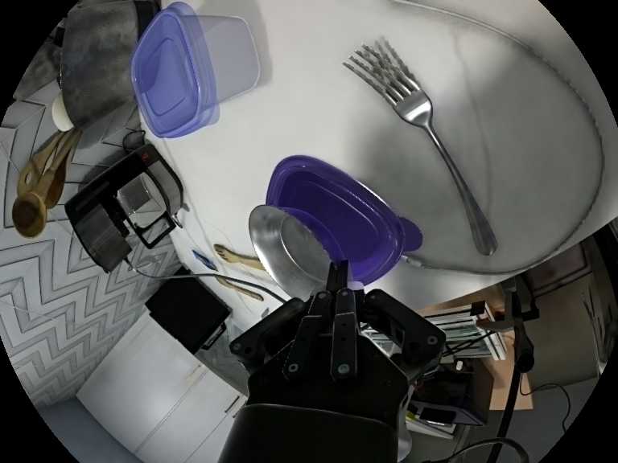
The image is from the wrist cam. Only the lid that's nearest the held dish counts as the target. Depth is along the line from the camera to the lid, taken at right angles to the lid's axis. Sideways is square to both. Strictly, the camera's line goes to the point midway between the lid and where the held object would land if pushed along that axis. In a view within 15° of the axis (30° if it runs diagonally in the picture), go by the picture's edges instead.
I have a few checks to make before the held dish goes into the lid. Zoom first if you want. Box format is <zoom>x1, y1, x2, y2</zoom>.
<zoom>240, 130, 490, 380</zoom>
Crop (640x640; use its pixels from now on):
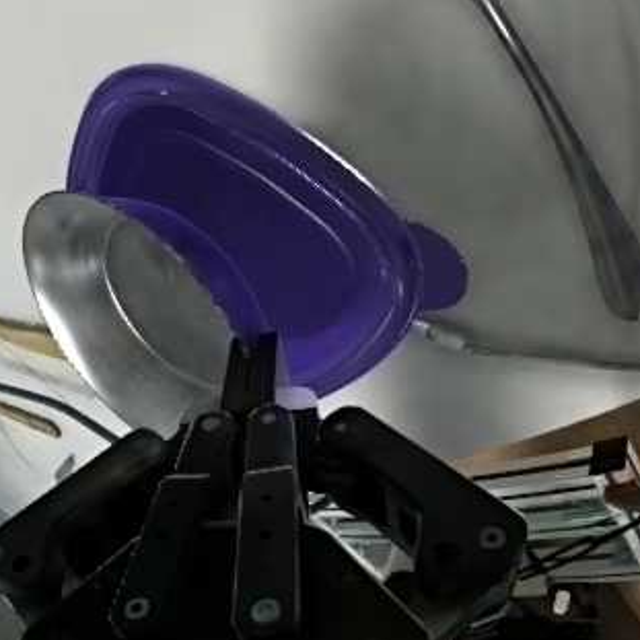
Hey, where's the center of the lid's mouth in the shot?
x=206, y=274
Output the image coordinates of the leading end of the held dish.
x=179, y=306
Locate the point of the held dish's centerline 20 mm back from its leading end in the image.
x=145, y=333
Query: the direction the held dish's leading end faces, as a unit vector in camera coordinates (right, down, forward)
[0.67, -0.49, 0.56]
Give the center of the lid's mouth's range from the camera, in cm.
25.7 cm
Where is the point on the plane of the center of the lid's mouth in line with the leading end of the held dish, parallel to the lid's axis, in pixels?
x=210, y=266
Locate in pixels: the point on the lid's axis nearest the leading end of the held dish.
x=175, y=313
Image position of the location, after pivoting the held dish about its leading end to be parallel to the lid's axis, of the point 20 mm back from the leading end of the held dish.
x=152, y=339
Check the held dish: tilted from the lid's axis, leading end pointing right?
yes
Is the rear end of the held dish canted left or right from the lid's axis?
left
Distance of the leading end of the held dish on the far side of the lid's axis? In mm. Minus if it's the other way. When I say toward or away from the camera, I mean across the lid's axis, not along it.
-6.4
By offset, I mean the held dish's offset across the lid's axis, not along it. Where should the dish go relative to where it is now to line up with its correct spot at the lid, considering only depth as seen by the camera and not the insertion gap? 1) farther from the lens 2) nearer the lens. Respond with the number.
1
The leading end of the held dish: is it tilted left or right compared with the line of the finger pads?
right
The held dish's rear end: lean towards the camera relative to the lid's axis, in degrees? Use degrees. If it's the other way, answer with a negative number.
0
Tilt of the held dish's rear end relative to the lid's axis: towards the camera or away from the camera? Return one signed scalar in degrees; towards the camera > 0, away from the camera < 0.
0
